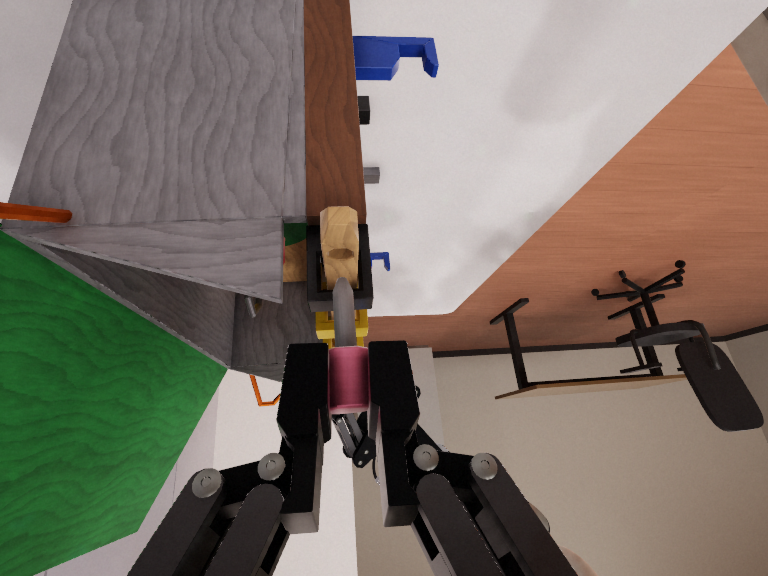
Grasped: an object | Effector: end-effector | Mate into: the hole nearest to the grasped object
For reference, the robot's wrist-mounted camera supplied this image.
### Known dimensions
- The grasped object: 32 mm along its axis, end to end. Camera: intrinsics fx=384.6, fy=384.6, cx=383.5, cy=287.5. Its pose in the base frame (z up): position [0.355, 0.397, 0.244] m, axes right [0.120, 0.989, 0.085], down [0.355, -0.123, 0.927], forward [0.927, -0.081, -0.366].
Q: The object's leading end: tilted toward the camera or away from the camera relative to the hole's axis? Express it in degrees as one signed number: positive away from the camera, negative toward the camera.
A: +1

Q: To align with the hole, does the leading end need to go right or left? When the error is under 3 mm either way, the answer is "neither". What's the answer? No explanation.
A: neither

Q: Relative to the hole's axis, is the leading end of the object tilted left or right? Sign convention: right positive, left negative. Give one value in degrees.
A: 0

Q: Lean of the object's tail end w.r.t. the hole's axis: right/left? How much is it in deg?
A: 0 deg

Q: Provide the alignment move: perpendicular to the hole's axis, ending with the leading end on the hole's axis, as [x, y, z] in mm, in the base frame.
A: [-2.3, 0.4, 0.0]

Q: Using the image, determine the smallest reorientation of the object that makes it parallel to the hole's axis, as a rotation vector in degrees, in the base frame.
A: [1, 1, 0]

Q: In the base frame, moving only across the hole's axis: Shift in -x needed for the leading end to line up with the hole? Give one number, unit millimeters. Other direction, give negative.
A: +2.3

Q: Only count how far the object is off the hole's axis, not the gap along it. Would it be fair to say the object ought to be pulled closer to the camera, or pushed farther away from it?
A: pulled

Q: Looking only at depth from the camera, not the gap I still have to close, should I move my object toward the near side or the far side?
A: Toward the near side.
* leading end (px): (341, 278)
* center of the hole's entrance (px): (340, 254)
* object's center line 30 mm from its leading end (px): (349, 401)
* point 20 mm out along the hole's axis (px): (344, 332)
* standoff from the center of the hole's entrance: 5.4 mm
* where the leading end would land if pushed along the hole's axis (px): (341, 258)
